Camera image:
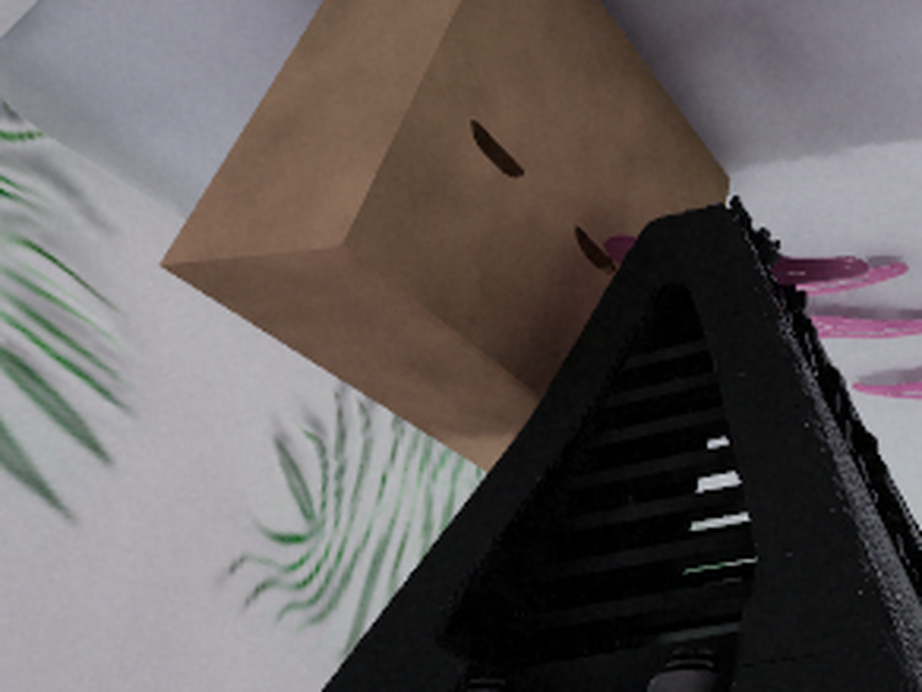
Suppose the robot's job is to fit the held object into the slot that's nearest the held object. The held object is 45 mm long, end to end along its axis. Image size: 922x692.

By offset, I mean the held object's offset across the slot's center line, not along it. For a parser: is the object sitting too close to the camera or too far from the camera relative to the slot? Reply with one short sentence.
It is too close to the camera.

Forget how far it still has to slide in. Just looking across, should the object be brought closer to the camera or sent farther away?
farther away

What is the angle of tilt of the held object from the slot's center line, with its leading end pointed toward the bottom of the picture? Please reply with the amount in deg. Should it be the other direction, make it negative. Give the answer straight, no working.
-7

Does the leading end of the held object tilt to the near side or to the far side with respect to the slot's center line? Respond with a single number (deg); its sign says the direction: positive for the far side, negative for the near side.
5

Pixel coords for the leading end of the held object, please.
(609, 255)

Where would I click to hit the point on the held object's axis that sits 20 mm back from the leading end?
(714, 263)

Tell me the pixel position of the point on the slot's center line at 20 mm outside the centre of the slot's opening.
(701, 245)

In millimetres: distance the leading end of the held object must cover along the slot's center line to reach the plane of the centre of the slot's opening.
3.9 mm

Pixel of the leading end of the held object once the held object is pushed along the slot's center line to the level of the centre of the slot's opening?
(588, 256)
